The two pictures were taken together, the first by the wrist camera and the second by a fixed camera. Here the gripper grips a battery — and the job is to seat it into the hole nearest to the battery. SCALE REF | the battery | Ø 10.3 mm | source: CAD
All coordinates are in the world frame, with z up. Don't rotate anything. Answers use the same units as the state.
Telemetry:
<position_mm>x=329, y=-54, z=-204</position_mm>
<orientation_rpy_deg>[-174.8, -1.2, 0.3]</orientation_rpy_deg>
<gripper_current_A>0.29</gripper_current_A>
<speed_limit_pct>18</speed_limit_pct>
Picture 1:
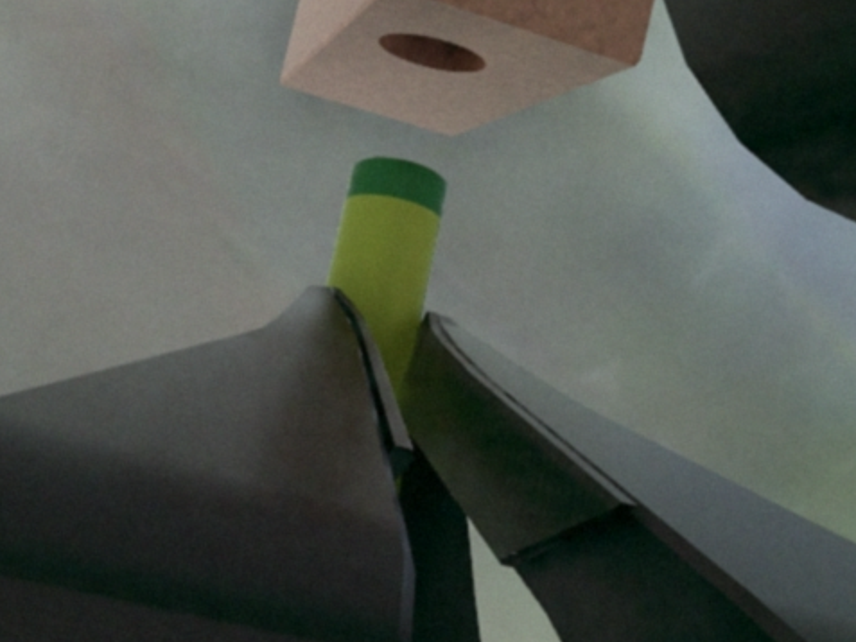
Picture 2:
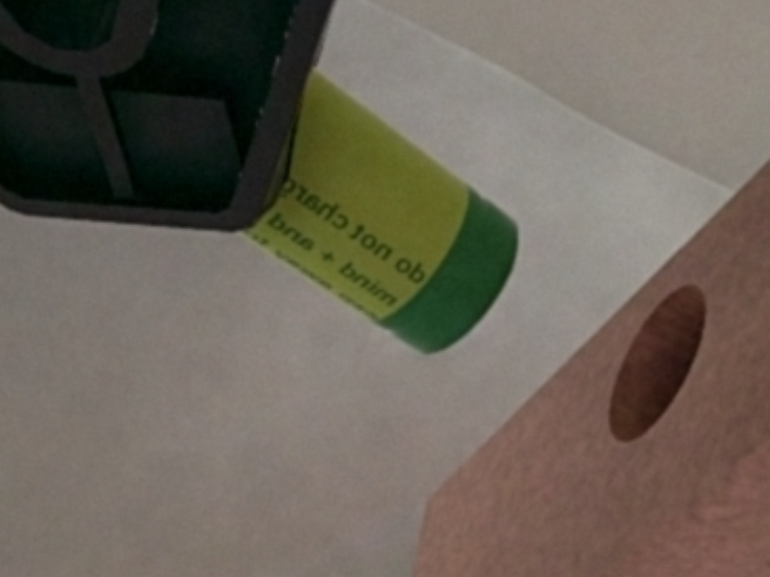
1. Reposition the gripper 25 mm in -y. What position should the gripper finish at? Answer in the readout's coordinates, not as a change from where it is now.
x=329, y=-79, z=-204

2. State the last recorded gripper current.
0.29 A
